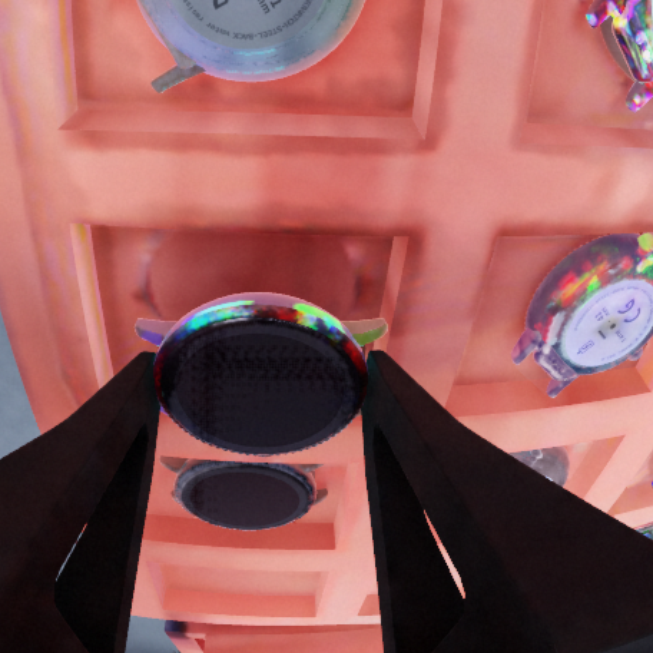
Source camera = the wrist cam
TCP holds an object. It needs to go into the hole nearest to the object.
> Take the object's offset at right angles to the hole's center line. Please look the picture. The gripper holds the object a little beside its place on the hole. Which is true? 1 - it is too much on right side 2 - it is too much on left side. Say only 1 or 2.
1
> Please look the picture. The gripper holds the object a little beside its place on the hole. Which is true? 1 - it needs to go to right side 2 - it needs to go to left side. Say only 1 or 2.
2
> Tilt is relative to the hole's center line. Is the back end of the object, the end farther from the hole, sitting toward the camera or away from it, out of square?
Toward the camera
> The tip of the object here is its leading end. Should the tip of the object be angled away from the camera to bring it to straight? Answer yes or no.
no
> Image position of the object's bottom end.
(261, 359)
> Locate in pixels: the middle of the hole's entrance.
(234, 338)
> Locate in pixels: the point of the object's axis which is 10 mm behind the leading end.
(259, 392)
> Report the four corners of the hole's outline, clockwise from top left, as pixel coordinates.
(66, 220), (409, 235), (371, 422), (103, 407)
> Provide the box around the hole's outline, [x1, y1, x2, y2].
[66, 220, 409, 422]
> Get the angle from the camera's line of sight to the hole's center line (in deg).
42 deg
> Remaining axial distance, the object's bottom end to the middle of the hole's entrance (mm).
6.1 mm
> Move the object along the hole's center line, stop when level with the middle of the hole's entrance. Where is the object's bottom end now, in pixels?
(262, 339)
